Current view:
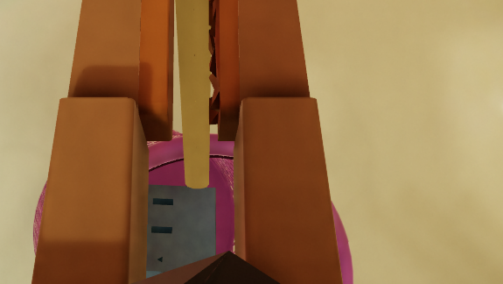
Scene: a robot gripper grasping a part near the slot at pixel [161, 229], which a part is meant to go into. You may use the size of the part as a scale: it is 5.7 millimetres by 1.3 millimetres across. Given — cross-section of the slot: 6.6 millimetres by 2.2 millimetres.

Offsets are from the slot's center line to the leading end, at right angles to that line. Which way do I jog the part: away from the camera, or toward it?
away
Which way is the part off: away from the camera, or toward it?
toward
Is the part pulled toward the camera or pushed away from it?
pulled
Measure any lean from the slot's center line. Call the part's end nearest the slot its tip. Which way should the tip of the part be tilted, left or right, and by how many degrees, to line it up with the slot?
Left, 5 degrees
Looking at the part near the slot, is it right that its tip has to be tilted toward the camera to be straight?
Yes
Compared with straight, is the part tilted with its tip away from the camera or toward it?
It's tilted with its tip away from the camera.
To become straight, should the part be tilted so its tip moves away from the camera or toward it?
It should be tilted so its tip moves toward the camera.
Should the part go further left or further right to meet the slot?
left
